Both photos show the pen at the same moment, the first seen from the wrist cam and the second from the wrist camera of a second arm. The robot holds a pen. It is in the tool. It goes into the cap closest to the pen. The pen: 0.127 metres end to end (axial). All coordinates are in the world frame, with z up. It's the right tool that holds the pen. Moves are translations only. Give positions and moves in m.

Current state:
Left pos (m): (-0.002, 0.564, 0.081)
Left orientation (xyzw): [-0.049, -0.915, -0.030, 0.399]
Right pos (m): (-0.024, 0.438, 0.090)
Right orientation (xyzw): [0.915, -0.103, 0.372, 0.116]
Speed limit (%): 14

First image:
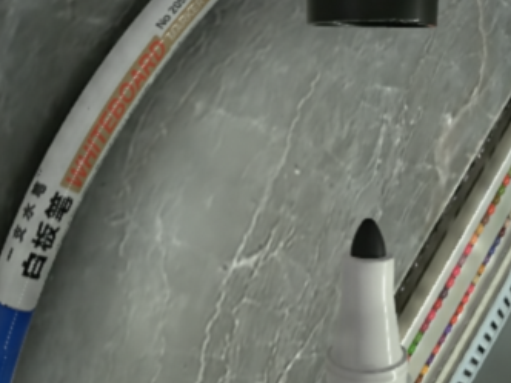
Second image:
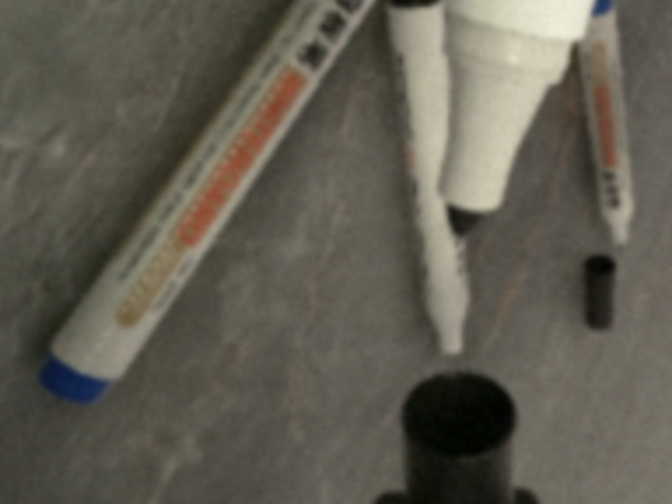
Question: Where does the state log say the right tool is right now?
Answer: (-0.024, 0.438, 0.090)

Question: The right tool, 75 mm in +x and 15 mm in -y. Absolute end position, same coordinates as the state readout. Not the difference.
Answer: (0.051, 0.423, 0.090)
